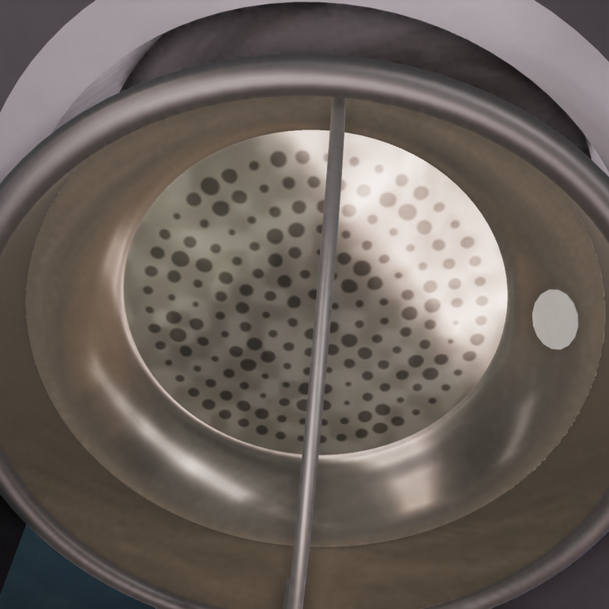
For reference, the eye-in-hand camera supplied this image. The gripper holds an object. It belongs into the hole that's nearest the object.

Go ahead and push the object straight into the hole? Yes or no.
No. Swing the object's back end 6 degrees left, pivoting on its leading end. Move the object 3 mm away from the camera. Then slide it straight in.
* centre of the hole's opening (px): [312, 327]
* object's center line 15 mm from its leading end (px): [306, 425]
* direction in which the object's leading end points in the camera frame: [0.04, -0.54, 0.84]
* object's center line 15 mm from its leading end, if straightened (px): [284, 421]
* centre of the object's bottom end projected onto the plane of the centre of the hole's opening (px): [316, 297]
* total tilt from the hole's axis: 6 degrees
